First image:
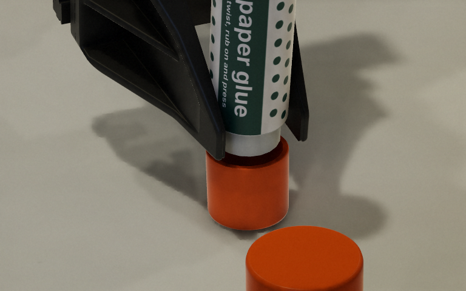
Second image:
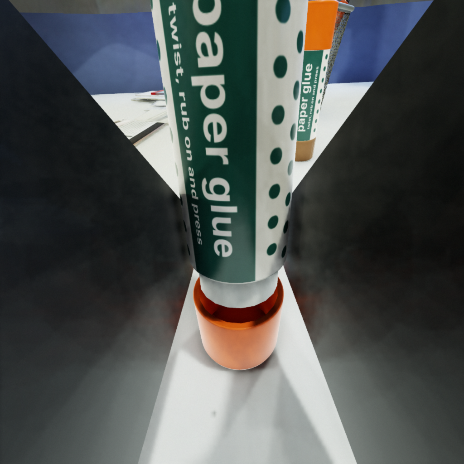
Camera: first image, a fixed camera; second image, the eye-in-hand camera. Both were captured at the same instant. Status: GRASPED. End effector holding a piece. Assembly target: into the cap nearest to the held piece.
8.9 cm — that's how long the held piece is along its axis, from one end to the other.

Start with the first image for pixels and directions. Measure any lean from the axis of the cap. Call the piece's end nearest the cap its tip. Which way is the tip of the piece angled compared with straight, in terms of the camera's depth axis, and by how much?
Away from the camera, 7°
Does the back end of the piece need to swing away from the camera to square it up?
Yes
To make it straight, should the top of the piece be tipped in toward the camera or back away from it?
It should be tipped 7 degrees back away from the camera.
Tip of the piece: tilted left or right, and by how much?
Left by 3°
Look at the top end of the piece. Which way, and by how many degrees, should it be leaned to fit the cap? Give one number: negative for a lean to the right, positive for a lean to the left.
+3°
